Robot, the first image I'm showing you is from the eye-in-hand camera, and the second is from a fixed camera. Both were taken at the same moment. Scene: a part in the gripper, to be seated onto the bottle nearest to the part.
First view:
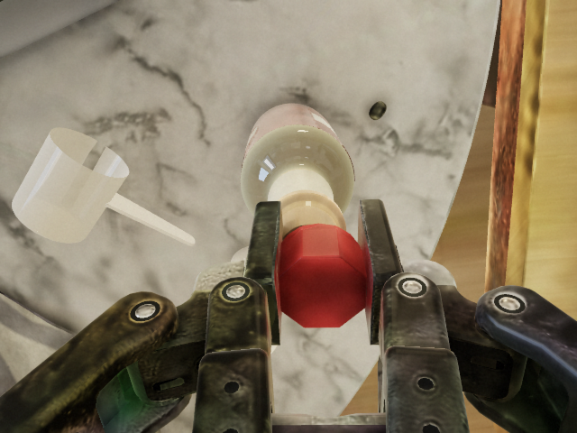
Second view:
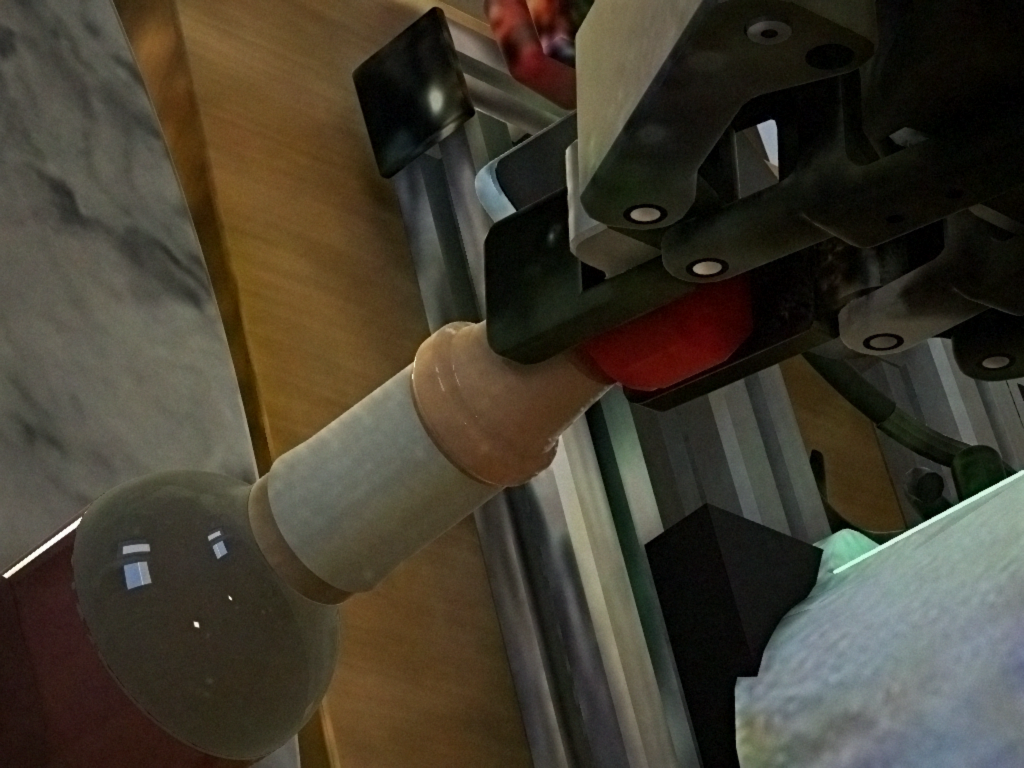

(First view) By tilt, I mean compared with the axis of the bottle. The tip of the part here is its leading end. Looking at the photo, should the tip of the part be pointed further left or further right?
It should be pointed further left.
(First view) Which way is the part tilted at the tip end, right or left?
Right
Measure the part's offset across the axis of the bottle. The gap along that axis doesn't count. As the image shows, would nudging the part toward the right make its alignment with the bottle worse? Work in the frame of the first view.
Yes
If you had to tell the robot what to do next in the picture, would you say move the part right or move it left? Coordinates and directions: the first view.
I'd say move it left.
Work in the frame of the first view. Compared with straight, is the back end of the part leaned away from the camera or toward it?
Away from the camera
